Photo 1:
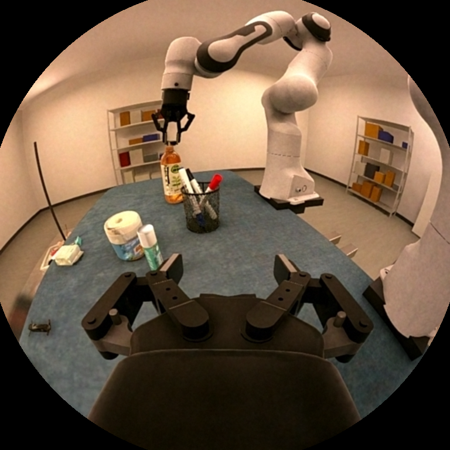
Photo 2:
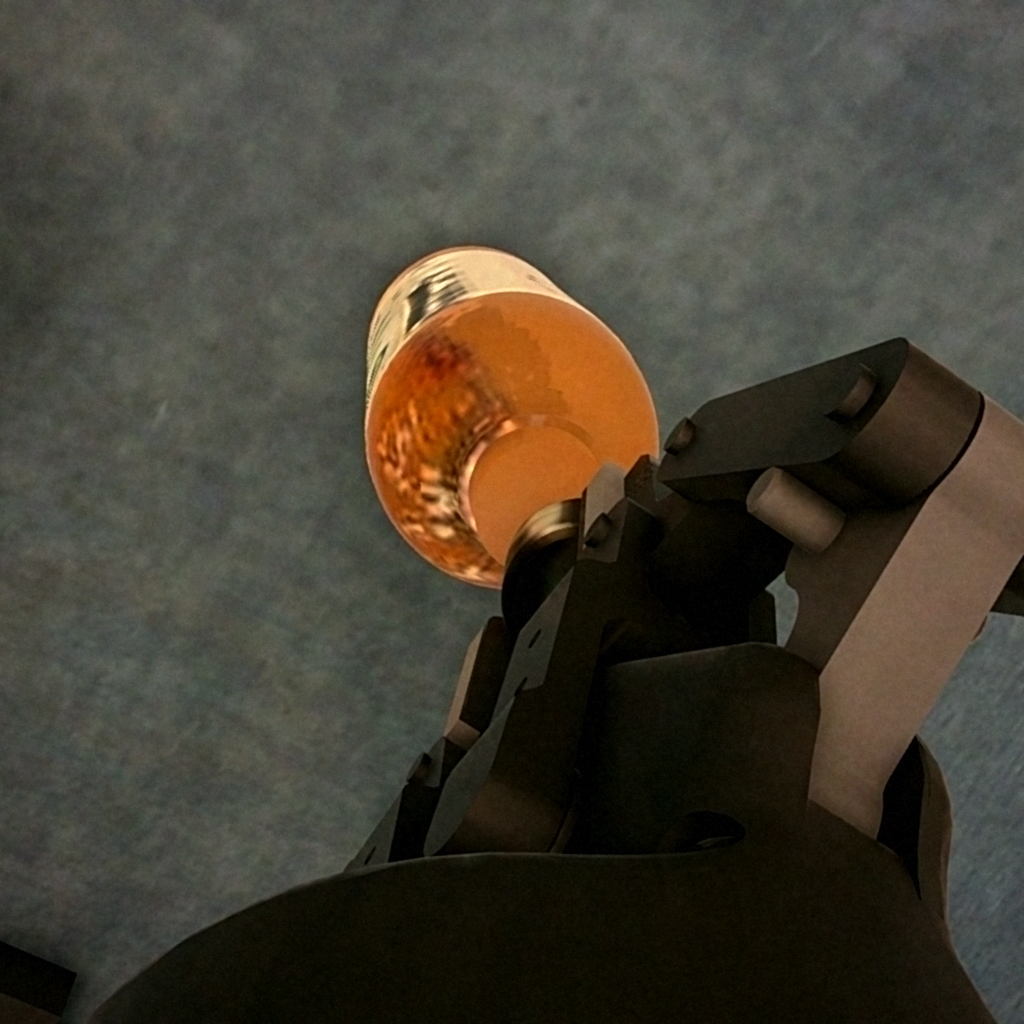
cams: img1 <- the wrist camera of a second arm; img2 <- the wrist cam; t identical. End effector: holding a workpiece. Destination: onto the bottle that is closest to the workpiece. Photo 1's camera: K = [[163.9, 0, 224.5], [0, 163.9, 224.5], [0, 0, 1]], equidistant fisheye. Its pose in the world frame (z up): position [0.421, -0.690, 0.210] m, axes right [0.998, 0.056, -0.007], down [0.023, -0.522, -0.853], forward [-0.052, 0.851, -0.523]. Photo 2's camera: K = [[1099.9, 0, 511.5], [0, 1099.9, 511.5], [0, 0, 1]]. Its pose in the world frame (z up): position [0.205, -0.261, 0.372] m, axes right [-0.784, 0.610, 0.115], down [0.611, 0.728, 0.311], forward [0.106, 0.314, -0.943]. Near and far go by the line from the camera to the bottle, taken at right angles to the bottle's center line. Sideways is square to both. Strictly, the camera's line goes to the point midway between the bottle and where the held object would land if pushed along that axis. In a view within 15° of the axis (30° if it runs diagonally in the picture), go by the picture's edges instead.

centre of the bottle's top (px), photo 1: [169, 146]
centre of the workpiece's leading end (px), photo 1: [171, 145]
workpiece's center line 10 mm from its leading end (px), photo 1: [171, 142]
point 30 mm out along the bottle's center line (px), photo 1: [168, 137]
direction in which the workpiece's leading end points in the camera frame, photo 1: [-0.12, 0.80, 0.58]
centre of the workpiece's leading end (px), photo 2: [585, 572]
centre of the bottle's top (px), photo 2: [544, 511]
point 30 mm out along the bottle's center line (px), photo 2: [571, 571]
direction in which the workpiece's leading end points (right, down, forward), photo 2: [0.04, -0.34, 0.94]
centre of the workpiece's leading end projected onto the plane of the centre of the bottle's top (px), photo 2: [583, 568]
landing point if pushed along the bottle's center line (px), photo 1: [171, 146]

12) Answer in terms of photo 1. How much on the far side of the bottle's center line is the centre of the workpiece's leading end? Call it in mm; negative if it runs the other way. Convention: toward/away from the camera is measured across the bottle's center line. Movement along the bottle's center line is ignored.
12

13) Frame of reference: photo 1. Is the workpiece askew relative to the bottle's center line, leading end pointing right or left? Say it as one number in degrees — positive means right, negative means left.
-6

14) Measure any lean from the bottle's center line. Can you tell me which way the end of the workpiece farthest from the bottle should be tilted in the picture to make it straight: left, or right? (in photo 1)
Left

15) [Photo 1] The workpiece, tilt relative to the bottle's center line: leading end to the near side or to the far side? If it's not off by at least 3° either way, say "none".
far side

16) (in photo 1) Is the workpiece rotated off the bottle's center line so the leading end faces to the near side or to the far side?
far side

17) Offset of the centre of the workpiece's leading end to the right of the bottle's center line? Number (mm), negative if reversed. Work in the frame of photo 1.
6

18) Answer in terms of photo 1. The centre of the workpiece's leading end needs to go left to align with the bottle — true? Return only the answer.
yes
